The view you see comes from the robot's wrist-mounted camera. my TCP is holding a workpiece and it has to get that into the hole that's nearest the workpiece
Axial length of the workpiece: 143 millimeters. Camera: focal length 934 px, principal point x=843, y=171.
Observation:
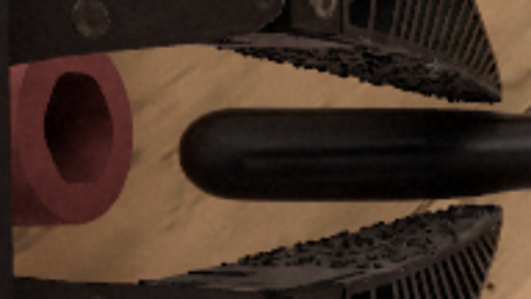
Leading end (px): x=183, y=153
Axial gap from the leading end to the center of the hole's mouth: 13.5 mm
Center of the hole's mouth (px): x=80, y=129
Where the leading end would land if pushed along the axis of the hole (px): x=107, y=154
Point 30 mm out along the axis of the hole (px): x=255, y=127
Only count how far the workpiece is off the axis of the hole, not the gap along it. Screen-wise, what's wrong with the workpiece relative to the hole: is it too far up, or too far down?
It's too far down on the screen.
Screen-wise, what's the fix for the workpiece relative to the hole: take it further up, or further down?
Take it further up on the screen.
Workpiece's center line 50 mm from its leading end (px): x=449, y=151
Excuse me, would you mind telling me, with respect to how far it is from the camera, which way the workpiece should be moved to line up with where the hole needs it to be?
Nearer the camera
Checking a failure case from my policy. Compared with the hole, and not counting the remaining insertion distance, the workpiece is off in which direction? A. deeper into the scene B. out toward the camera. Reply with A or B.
A
